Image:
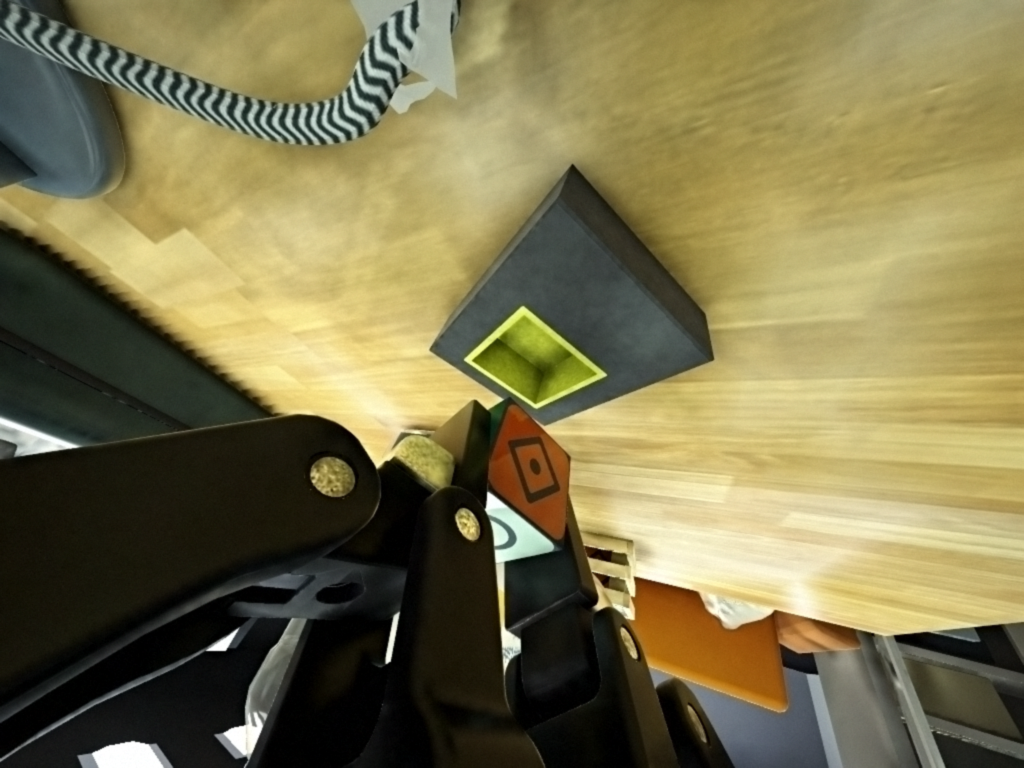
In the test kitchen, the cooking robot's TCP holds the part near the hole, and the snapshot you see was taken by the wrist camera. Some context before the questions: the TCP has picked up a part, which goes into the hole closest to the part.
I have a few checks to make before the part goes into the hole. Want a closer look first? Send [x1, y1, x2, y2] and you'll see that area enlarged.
[350, 240, 690, 580]
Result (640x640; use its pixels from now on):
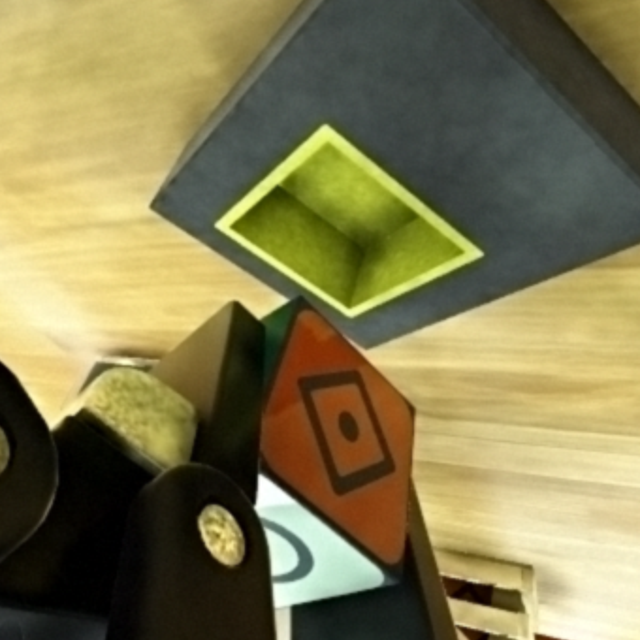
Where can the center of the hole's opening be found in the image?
x=340, y=239
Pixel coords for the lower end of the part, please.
x=297, y=385
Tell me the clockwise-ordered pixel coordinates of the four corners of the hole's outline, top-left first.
x=228, y=227, x=327, y=140, x=466, y=252, x=349, y=309
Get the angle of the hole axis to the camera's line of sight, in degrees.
50°
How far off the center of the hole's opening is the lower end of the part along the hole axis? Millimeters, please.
25.7 mm
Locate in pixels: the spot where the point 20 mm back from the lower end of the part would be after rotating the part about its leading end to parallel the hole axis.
x=262, y=501
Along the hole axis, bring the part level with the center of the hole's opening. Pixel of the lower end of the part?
x=331, y=271
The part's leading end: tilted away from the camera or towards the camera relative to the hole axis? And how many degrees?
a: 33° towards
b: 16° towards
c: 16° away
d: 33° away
c
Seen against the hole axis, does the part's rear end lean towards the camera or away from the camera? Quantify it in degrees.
towards, 16°
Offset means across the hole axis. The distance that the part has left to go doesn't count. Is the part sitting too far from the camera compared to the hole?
Yes
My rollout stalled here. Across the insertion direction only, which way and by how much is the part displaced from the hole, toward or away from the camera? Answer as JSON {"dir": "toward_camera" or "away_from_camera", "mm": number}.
{"dir": "away_from_camera", "mm": 10.4}
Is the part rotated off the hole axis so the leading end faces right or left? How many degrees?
0°
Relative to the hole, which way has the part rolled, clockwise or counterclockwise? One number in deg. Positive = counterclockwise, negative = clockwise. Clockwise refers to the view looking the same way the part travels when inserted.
-6
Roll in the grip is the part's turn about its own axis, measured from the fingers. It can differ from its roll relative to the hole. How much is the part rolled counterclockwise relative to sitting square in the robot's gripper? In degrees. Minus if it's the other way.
0
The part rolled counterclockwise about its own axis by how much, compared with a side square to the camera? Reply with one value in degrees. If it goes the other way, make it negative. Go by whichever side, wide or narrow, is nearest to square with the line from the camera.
-36
